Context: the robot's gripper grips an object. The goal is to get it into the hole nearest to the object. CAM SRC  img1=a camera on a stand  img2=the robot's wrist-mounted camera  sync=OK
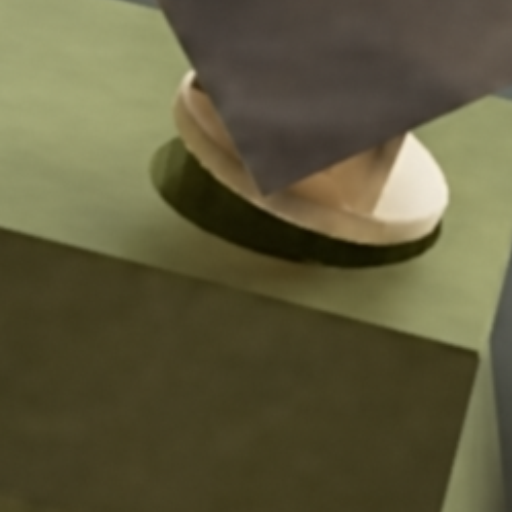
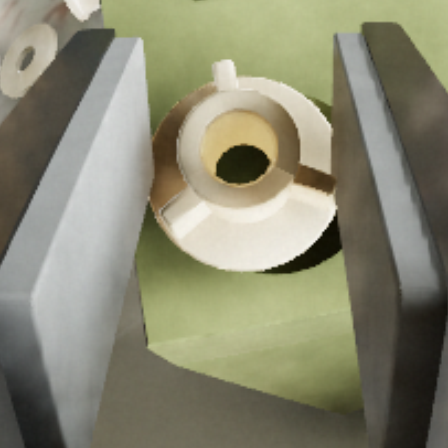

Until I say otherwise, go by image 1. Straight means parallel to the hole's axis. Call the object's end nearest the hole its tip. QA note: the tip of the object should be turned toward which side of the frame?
Right
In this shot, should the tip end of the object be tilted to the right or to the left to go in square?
It should be tilted to the right.
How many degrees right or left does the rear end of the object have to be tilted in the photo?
11° left.
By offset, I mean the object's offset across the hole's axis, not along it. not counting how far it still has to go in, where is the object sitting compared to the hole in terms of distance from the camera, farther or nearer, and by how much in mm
nearer, 3.8 mm
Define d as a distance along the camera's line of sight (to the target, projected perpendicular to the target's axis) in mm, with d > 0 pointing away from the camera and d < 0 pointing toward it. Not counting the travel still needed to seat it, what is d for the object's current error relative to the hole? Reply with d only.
-3.8
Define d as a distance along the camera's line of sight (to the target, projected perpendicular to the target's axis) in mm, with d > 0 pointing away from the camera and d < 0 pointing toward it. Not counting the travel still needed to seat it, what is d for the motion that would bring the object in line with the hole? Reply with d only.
3.8
